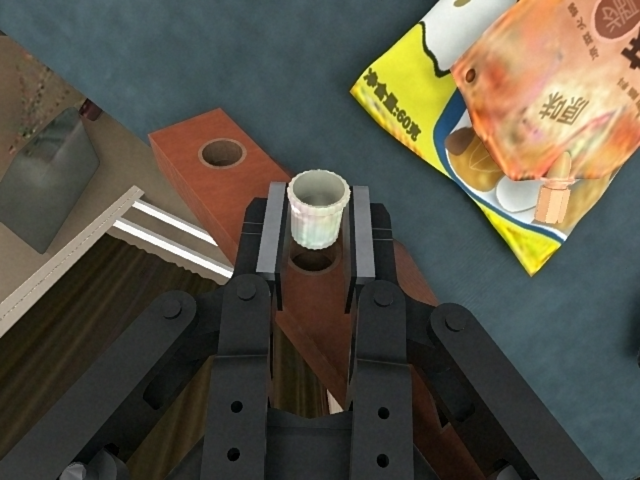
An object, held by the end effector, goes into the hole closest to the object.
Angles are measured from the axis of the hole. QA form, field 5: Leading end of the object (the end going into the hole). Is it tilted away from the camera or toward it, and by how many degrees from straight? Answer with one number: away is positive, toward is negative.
-3.6°
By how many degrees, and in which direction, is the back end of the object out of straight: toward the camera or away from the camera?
3.6°, away from the camera
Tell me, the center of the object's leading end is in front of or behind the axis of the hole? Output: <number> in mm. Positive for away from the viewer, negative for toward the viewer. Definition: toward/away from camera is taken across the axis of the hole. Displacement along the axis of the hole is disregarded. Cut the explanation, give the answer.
-1.7
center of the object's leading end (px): (314, 234)
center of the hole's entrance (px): (312, 251)
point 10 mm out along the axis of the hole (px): (313, 235)
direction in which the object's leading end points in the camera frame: [-0.04, 0.66, 0.75]
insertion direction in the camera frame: [-0.05, 0.62, 0.79]
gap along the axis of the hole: 12.5 mm
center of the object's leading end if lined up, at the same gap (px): (313, 230)
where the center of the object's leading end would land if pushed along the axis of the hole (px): (313, 255)
